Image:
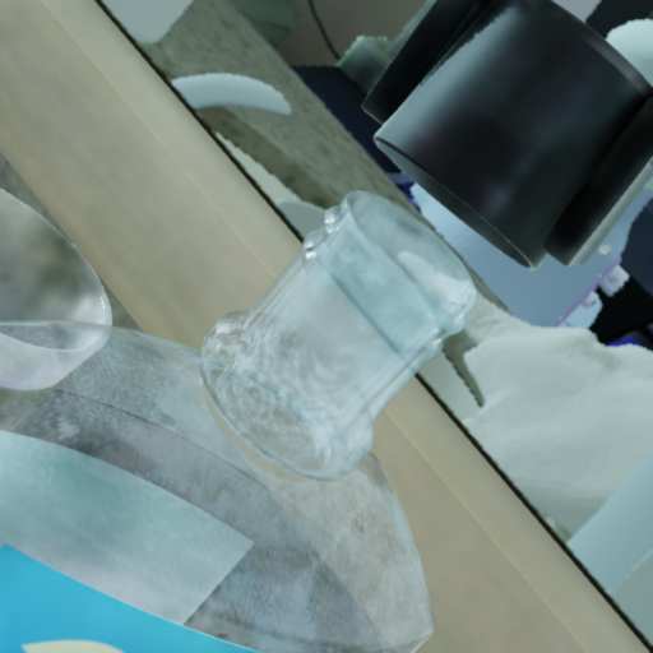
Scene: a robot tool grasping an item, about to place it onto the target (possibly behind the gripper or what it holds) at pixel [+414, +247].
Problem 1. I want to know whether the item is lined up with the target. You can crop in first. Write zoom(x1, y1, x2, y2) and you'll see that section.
zoom(253, 0, 653, 400)
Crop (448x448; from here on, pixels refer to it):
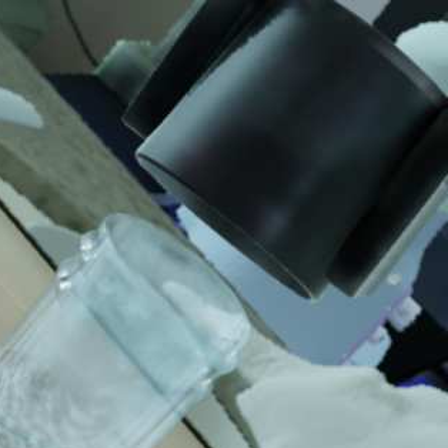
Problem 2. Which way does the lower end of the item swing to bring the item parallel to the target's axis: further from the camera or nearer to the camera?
Further
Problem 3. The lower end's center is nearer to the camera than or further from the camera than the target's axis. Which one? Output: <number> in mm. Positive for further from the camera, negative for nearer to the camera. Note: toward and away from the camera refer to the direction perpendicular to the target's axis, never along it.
+3
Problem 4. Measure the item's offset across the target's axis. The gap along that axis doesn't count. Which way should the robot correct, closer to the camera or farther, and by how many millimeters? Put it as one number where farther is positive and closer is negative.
-3 mm
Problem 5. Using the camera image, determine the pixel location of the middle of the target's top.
[181, 277]
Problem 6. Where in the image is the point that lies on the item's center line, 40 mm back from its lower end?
[364, 60]
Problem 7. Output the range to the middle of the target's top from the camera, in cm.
38.9 cm
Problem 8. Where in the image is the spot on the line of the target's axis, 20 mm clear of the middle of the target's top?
[250, 197]
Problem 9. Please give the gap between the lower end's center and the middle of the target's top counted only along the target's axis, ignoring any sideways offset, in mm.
11 mm
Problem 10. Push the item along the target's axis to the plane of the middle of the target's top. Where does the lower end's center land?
[185, 274]
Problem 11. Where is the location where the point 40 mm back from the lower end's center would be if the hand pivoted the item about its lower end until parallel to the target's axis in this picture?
[368, 63]
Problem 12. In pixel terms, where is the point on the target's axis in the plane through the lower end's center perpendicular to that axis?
[219, 232]
